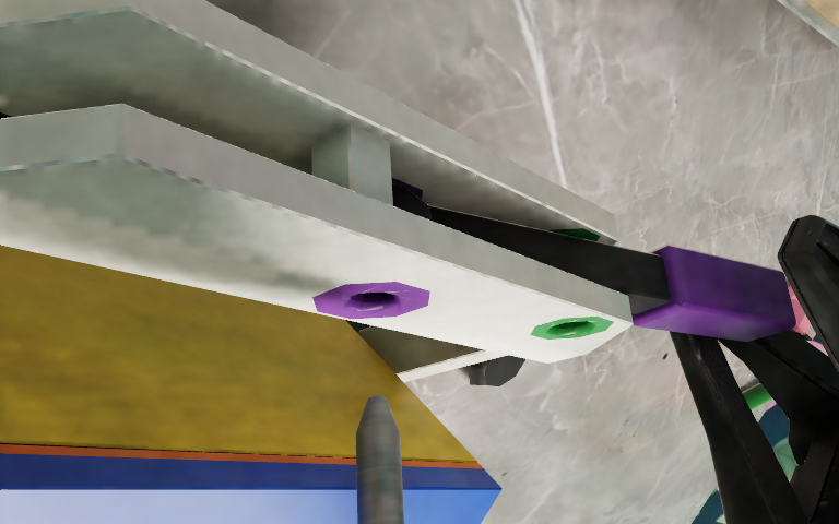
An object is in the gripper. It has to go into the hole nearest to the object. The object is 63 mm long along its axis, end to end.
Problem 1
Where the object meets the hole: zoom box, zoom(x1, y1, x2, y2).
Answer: zoom(180, 154, 550, 524)
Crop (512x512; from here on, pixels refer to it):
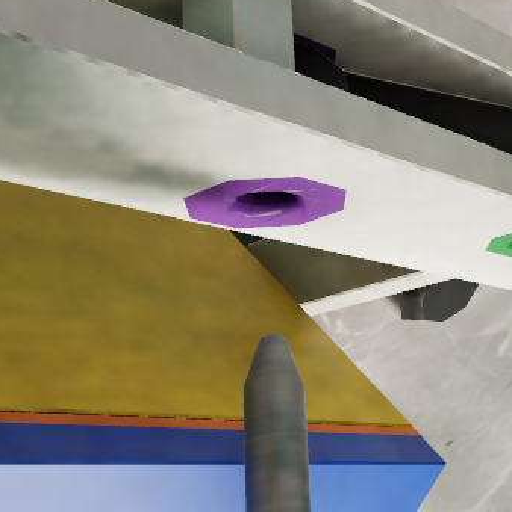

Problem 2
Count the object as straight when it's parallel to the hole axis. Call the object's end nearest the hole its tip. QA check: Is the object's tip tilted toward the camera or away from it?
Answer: The tip is tilted 3° away from the camera.

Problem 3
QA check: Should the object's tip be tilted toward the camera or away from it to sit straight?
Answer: The tip should be tilted 3° toward the camera.

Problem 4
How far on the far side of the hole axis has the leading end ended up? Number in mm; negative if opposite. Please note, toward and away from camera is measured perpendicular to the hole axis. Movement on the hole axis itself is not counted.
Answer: -3.2

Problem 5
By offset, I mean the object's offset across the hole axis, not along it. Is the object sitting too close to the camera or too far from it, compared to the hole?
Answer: Too close

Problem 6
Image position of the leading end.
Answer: (272, 336)

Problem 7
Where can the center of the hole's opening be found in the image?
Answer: (266, 204)

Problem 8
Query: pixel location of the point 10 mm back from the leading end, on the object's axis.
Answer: (275, 439)

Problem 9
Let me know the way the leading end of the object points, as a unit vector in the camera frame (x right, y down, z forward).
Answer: [-0.06, -0.91, 0.40]

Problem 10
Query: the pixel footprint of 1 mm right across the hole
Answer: 9.3

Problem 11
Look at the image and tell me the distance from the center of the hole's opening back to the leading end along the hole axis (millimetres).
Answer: 14.8

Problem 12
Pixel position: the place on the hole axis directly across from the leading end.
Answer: (272, 342)

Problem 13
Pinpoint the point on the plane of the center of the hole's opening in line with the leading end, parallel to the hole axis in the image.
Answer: (265, 194)

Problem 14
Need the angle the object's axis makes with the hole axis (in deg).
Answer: 3
